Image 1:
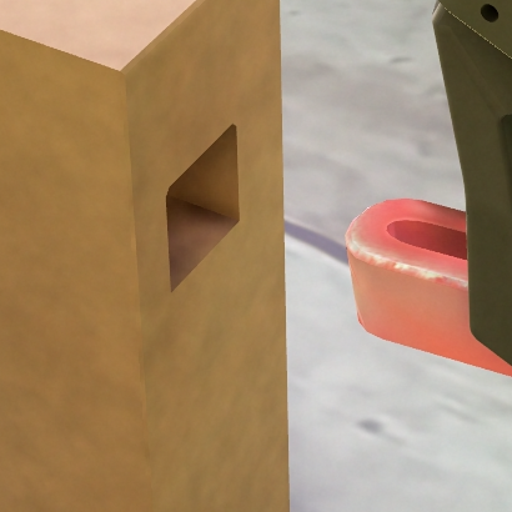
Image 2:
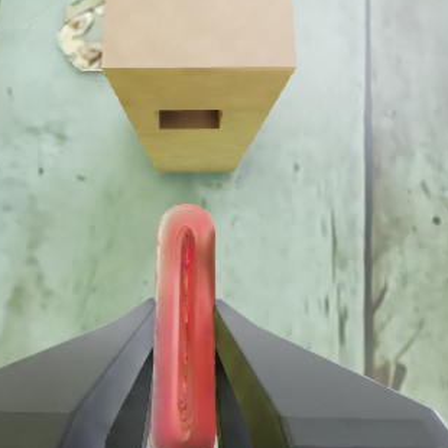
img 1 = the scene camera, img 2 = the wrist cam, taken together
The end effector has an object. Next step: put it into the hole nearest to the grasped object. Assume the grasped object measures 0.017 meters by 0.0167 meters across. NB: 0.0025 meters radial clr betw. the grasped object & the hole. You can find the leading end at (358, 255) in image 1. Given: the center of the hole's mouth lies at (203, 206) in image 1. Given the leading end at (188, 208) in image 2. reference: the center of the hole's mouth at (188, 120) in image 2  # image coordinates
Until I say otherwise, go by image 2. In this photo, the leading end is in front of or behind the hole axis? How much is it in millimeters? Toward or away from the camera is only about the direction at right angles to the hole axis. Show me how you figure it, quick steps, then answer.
Image 2: leading end at (188, 208), hole at (188, 120)
Image 1: leading end at (358, 255), hole at (203, 206)
Let g be the gap along the axis, d the offset away from image 2's camera, and s the offset to the right in image 2
s ≈ -0.2 mm
In image 2 it looks 27.9 mm out along the axis: 0.95 g + 0.3 d = 27.9
In image 1 it looks -1.1 mm across the axis (down is positive): 0.73 d - 0.68 s = -1.1
Solving: g = 29.9 mm, d = -1.7 mm
Final answer: 1.7 mm in front
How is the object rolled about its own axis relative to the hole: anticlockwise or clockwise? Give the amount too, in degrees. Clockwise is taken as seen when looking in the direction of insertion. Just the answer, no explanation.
3 degrees anticlockwise
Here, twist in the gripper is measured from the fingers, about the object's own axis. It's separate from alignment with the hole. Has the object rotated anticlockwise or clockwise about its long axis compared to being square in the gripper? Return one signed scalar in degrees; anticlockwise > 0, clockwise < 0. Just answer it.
+4
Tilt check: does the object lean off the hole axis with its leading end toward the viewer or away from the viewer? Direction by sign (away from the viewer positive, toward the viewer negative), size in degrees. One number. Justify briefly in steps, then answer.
If it were straight, the object would be seen about 85° from end-on
It's seen about 79° from end-on
Its rear end leans 85 - 79 = 6° toward the viewer, so its leading end points away from the viewer
Final answer: +6
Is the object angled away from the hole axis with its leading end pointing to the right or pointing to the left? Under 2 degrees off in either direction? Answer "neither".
neither
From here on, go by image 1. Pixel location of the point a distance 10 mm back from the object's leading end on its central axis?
(412, 270)
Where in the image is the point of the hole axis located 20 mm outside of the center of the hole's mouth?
(307, 244)
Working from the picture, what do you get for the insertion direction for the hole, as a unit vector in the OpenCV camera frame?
[-0.88, -0.32, 0.36]
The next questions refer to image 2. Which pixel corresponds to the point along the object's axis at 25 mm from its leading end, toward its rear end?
(186, 292)
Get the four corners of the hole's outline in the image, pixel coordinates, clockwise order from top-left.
(153, 110), (223, 109), (219, 129), (159, 129)
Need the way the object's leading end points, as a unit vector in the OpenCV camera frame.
[0.02, -0.94, 0.35]
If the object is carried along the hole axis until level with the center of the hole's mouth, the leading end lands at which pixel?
(188, 118)
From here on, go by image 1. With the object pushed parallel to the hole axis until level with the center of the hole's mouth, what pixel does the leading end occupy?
(202, 199)
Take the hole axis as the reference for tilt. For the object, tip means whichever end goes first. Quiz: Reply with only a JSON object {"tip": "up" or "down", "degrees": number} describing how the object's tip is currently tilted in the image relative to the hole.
{"tip": "down", "degrees": 4}
